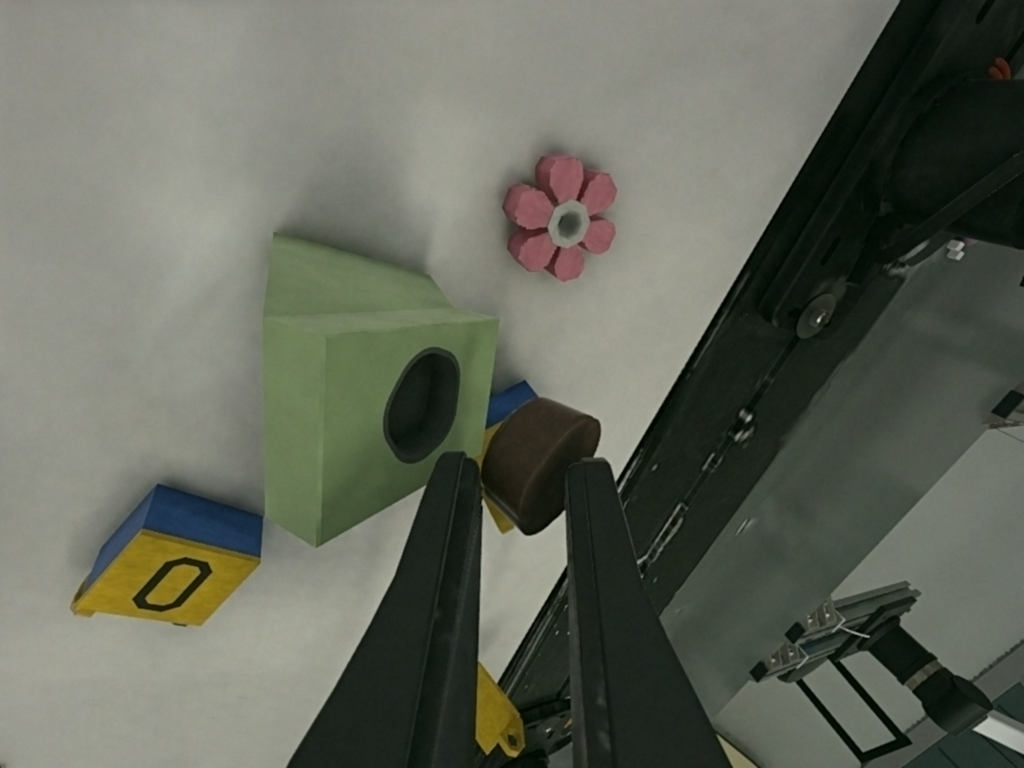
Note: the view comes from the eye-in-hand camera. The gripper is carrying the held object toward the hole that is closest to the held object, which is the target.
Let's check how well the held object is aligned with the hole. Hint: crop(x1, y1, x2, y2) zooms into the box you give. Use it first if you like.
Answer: crop(280, 230, 620, 570)
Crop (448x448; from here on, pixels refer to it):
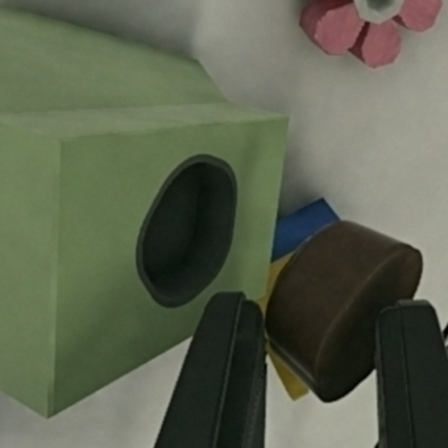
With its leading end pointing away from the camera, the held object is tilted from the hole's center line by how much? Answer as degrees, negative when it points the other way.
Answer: 5
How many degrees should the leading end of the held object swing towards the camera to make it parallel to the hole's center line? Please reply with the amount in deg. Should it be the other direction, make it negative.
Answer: 5
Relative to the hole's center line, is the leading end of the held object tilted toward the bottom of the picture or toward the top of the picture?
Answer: up
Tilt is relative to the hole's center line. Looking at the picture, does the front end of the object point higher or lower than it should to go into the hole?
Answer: higher
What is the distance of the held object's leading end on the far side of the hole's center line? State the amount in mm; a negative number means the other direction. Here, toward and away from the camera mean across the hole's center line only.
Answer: -4
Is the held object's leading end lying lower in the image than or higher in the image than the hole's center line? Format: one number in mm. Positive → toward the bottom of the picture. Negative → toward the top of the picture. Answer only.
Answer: 1
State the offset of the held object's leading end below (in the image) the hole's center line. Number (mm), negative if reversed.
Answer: 1
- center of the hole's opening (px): [193, 231]
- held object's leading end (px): [298, 275]
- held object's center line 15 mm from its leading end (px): [368, 321]
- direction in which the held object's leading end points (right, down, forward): [-0.74, -0.42, 0.52]
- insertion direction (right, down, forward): [-0.86, -0.26, 0.44]
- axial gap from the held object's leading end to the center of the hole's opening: 27 mm
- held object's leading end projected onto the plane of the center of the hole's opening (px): [179, 232]
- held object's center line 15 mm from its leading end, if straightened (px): [378, 304]
